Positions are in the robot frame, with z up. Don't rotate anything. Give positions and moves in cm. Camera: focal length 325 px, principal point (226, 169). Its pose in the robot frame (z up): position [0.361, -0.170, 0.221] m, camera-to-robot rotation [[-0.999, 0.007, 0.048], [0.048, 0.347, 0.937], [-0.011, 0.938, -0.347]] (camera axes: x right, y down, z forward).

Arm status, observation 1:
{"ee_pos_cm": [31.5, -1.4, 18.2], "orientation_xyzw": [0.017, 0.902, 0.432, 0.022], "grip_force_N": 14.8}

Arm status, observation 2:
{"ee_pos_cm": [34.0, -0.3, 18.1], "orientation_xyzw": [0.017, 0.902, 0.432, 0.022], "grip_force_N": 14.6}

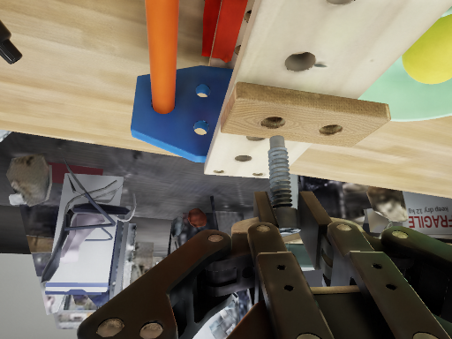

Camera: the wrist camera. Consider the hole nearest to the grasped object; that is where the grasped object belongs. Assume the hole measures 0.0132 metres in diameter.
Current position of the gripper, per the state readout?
[34.0, -0.3, 18.1]
